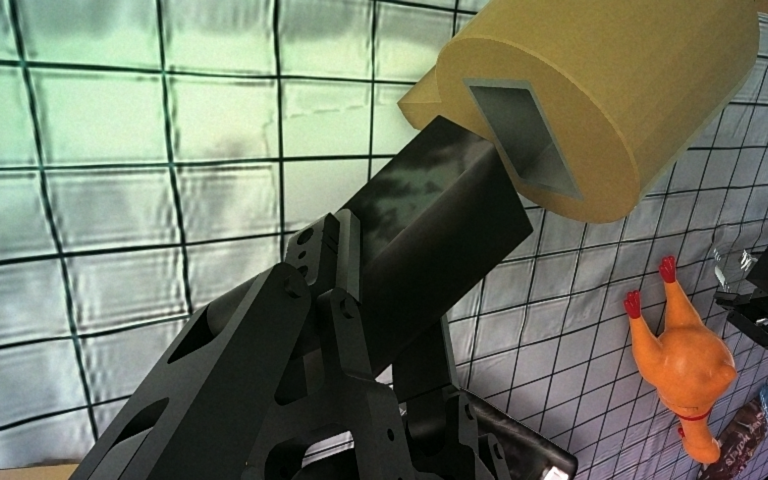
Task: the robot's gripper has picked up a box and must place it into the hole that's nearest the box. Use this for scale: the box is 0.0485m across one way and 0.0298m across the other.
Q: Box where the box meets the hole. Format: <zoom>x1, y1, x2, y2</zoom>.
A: <zoom>250, 0, 700, 450</zoom>
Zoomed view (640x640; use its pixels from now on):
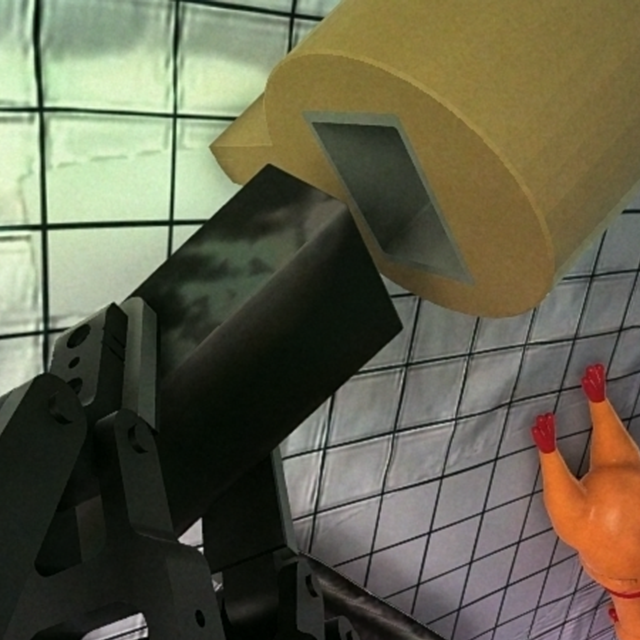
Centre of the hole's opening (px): x=388, y=199
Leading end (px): x=340, y=247
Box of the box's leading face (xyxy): [268, 159, 408, 328]
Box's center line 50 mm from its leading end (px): x=195, y=383
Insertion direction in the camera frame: [0.69, -0.72, 0.10]
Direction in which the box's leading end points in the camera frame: [0.73, -0.68, 0.01]
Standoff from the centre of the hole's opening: 2.12 cm
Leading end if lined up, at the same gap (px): x=335, y=255
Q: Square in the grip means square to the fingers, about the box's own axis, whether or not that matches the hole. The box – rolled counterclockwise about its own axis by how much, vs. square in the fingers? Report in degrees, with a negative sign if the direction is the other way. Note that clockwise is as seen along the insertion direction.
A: -10
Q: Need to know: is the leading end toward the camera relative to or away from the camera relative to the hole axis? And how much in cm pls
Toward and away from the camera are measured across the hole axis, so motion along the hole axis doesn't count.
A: Toward, 0.68 cm
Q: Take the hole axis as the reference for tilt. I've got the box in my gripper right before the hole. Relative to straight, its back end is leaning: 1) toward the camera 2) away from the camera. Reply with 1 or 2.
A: 2
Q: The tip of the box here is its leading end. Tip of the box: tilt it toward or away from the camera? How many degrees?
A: Away, 5°
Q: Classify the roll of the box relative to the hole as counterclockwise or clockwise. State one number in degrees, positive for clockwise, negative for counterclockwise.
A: 10
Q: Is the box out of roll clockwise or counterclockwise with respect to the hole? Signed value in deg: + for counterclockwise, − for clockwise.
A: -10
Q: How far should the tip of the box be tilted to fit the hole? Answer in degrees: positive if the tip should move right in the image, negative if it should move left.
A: -3°
